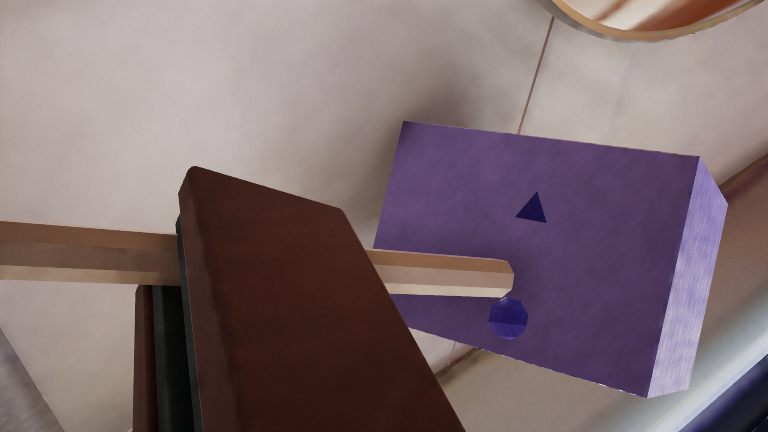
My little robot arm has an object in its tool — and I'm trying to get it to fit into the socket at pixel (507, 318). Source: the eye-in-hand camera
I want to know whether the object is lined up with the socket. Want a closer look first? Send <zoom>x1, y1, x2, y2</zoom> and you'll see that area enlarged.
<zoom>360, 110, 630, 380</zoom>
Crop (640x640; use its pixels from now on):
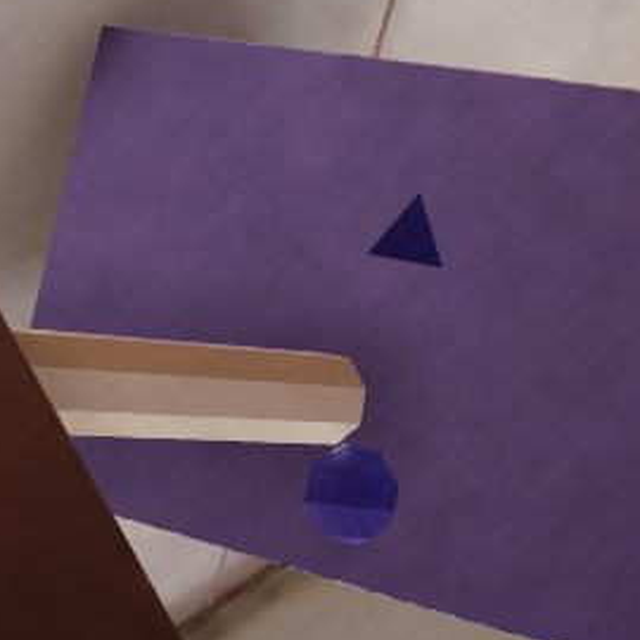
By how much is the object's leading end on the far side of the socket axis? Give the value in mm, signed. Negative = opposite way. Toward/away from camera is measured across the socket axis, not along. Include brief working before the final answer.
Leading end at [328, 398], socket at [350, 494]
Gap along the axis ≈ 27.6 mm
Pushed straight in, it lands at [447, 428]
Its miss has a component of 84.8 px toward the camera
Scale that way ≈ 11.08 px/mm
Offset = 84.8 / 11.08 = 7.7 mm
So: -7.7
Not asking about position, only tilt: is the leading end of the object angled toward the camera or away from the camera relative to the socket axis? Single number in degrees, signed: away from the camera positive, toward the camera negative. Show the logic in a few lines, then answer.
Leading end at [328, 398]
10 mm back along its center line: [236, 392]
If it were straight, that would be at [274, 384]
The difference has a component of 38.0 px away from the camera
At about 13.46 px/mm, that's 38.0 / 13.46 = 2.8 mm
Its tail end leans asin(2.8 / 10) = 16° that way, so its leading end points toward the camera
So: -16
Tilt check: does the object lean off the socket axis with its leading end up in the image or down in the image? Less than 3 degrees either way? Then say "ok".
up
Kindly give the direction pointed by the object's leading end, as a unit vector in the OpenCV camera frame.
[0.74, 0.09, 0.67]
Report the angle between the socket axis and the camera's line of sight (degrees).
21
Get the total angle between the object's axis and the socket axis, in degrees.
17
